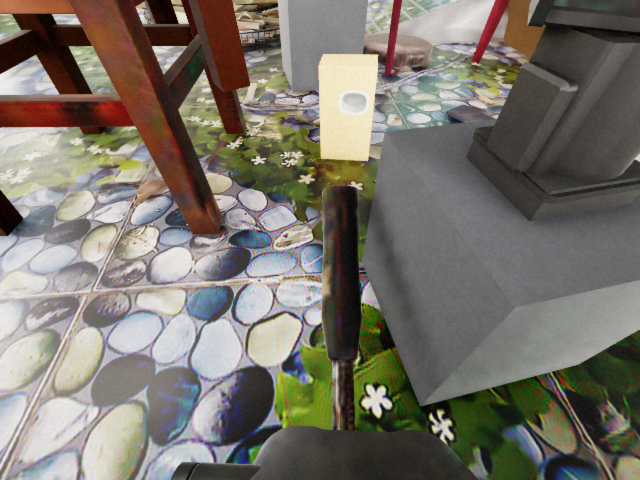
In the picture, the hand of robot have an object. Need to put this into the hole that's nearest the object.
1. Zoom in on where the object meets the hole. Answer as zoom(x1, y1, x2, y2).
zoom(190, 40, 530, 380)
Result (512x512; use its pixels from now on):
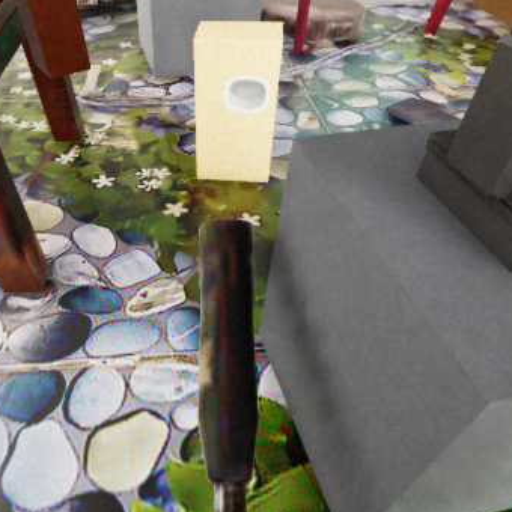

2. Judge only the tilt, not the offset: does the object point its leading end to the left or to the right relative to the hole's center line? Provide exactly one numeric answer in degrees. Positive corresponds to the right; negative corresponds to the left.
-6

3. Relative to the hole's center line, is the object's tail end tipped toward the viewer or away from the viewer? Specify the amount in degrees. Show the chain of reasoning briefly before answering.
Leading end at (226, 229)
50 mm back along its center line: (226, 311)
If it were straight, that would be at (217, 297)
The difference has a component of 15.3 px away from the viewer
At about 1.42 px/mm, that's 15.3 / 1.42 = 10.8 mm
Its tail end leans asin(10.8 / 50) = 12° that way, so its leading end points toward the viewer
Final answer: away, 12 deg

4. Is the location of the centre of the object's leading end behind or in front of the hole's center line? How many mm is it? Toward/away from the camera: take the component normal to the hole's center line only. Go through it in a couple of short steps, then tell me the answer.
Leading end at (226, 229), hole at (246, 94)
Gap along the axis ≈ 199.4 mm
Pushed straight in, it lands at (247, 77)
Its miss has a component of 17.5 px toward the viewer
Scale that way ≈ 1.23 px/mm
Offset = 17.5 / 1.23 = 14.2 mm
Final answer: in front, 14.2 mm
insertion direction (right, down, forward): [0.13, -0.73, 0.67]
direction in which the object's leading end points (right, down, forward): [0.03, -0.87, 0.49]
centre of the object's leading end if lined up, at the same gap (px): (226, 249)
